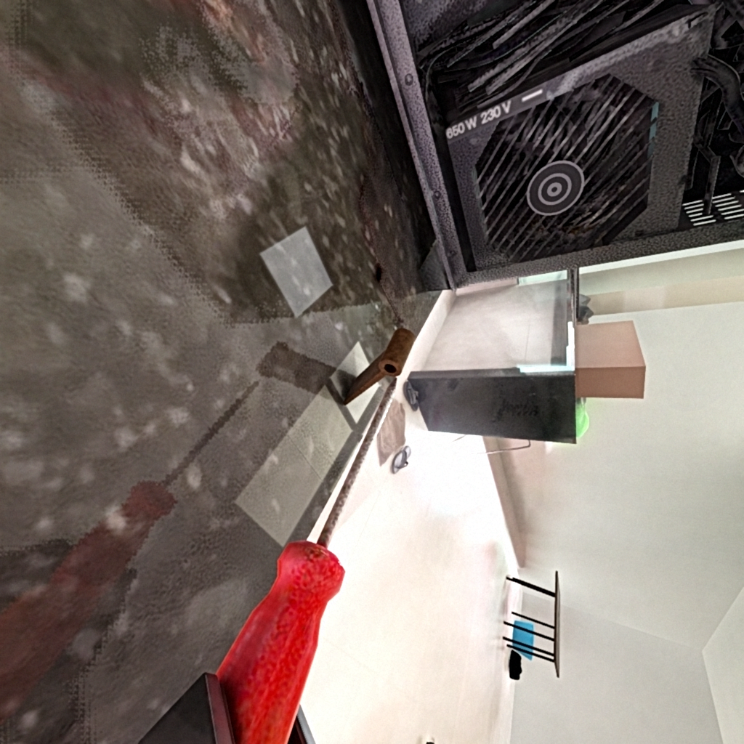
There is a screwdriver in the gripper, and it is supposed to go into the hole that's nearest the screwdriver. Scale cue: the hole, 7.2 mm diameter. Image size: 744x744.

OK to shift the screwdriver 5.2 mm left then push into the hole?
No. Tilt the screwdriver's rear end 4° away from the camera, pivoting on its leading end. Then make that move, and slide it straight in.
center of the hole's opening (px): (390, 368)
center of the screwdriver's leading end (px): (396, 378)
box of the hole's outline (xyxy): [383, 363, 396, 373]
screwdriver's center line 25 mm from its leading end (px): (380, 413)
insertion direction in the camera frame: [0.36, -0.73, 0.58]
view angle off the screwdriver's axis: 50°
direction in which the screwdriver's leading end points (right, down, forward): [0.36, -0.68, 0.64]
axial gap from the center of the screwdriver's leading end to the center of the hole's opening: 4.5 mm
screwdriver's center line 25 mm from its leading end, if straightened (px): (380, 415)
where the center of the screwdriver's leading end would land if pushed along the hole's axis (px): (398, 372)
